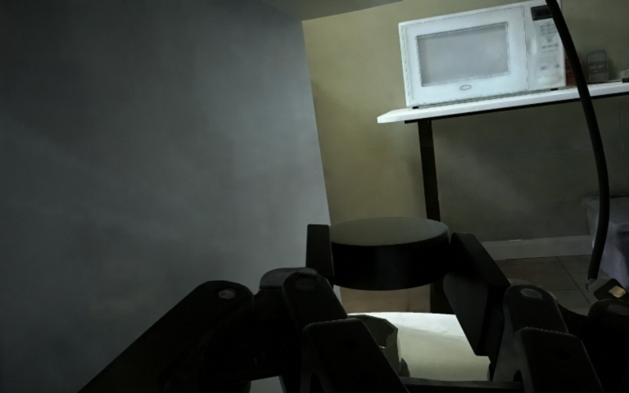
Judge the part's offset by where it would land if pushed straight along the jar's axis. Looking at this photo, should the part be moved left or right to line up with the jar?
It should be moved left.
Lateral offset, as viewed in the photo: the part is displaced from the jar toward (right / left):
Right
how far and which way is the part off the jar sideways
17 mm right
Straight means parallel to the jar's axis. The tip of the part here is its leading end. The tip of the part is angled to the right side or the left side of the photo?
It is angled to the left side.
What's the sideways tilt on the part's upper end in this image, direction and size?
Right, 3°
